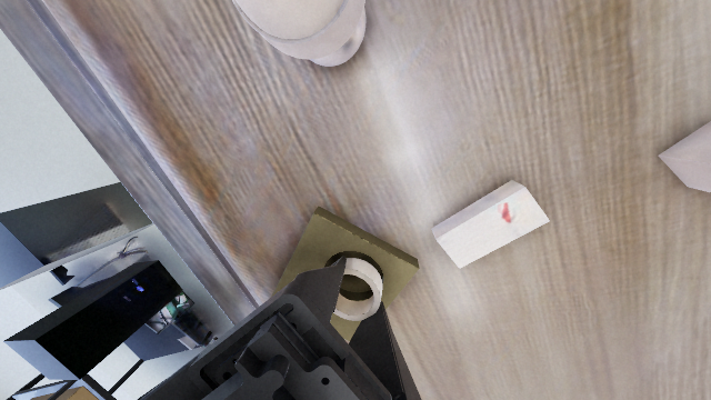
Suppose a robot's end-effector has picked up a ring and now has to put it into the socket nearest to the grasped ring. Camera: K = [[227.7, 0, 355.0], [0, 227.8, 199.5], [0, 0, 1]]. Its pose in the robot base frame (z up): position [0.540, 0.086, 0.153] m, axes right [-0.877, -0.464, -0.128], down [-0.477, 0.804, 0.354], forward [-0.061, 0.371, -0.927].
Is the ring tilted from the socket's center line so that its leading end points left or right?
right
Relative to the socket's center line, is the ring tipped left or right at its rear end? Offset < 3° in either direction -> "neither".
left
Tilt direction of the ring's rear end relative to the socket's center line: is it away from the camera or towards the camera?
towards
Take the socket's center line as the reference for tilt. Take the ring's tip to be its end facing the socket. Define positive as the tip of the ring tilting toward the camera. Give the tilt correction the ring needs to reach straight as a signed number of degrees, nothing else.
5
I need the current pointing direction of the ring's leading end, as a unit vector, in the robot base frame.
[-0.11, 0.06, -0.99]
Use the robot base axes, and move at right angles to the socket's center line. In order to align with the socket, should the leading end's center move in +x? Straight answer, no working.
yes
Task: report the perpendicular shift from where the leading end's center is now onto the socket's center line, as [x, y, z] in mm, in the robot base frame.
[2.6, -0.6, 0.0]
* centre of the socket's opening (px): [352, 276]
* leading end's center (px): [354, 282]
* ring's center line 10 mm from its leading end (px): [351, 291]
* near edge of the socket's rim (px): [357, 251]
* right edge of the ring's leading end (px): [382, 290]
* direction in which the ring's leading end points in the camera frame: [0.20, -0.25, 0.95]
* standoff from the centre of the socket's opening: 4.1 mm
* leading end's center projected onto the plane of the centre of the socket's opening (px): [355, 279]
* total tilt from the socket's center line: 7°
